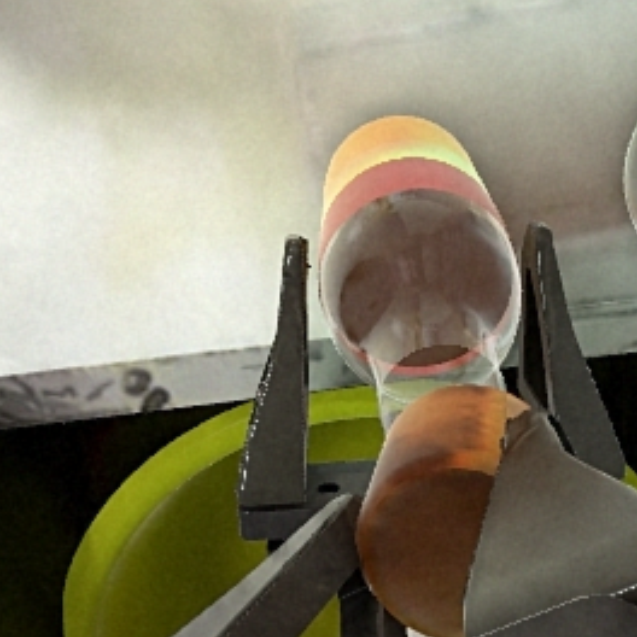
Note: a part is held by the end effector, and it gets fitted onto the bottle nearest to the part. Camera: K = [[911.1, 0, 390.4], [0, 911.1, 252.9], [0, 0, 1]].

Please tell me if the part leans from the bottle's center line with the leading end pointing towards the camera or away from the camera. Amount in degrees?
Away, 10°
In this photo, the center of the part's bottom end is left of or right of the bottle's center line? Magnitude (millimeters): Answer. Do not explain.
Right, 2.4 mm
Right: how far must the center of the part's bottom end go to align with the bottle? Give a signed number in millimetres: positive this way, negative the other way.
-2.4
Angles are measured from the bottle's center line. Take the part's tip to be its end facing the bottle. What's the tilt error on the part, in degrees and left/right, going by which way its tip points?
9° right
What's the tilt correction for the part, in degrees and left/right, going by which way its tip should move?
9° left
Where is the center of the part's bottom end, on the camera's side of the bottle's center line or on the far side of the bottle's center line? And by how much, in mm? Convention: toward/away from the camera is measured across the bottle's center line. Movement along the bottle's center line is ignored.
Far side, 0.6 mm
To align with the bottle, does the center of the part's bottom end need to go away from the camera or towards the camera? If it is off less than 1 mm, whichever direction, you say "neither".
neither
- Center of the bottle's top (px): x=442, y=402
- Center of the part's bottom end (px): x=470, y=469
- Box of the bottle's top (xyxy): [377, 344, 507, 458]
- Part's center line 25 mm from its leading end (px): x=460, y=544
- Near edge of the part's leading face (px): x=454, y=384
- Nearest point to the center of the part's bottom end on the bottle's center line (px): x=456, y=469
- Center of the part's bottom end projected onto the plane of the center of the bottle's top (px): x=455, y=403
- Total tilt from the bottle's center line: 13°
